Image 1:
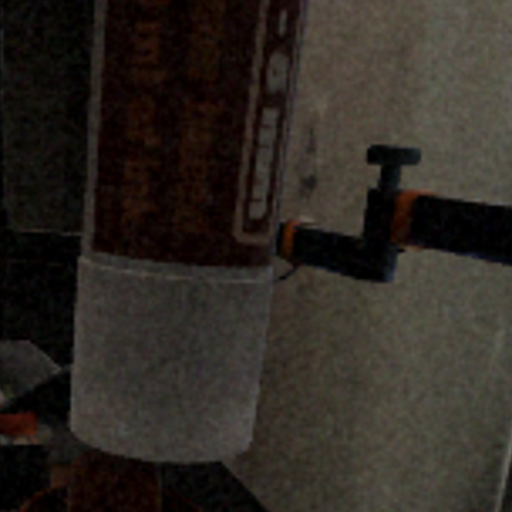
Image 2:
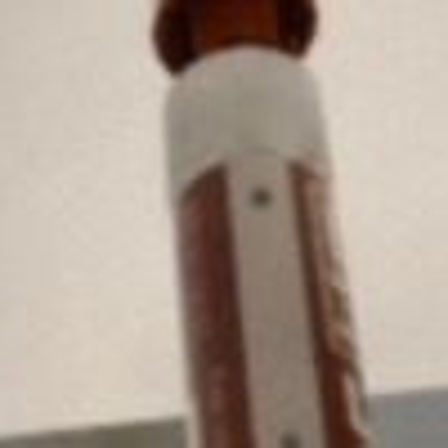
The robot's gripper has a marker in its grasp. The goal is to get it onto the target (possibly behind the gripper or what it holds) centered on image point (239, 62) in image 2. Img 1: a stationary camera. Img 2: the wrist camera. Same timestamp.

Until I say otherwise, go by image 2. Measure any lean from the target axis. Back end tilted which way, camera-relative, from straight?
Away from the camera.
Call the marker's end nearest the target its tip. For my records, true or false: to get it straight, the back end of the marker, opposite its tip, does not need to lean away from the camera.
True
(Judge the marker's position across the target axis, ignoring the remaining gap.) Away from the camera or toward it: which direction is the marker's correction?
Toward the camera.
